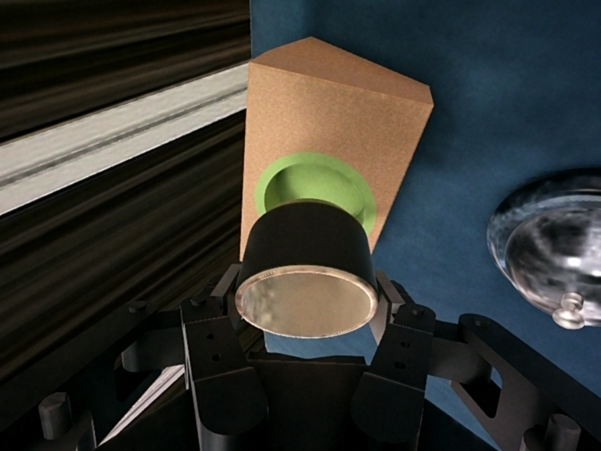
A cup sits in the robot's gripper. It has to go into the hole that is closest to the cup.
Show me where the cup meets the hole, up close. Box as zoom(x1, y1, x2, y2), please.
zoom(180, 10, 500, 330)
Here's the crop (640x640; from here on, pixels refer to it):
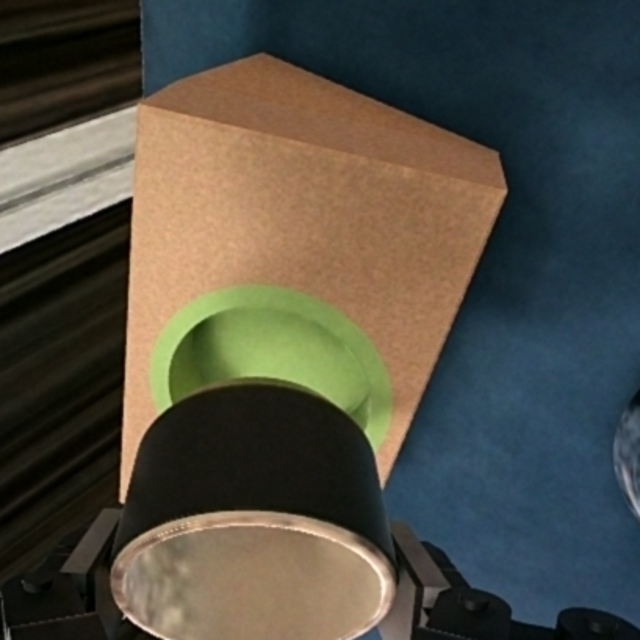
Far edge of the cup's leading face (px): [232, 501]
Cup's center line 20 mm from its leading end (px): [254, 512]
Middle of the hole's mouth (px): [266, 399]
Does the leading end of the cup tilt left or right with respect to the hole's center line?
Left
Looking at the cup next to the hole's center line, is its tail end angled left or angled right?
Right
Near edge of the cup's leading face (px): [284, 376]
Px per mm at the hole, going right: 3.4
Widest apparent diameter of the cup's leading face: 197 px
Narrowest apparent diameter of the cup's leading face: 130 px
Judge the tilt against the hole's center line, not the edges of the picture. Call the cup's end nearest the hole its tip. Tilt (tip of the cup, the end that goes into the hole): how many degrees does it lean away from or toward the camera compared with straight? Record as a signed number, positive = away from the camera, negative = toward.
-6.5°
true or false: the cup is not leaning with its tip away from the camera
true
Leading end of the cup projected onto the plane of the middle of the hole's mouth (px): [280, 376]
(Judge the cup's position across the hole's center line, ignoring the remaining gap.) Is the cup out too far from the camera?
No
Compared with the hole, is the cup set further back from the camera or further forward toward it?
Further forward
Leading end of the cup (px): [255, 445]
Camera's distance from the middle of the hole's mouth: 19.0 cm
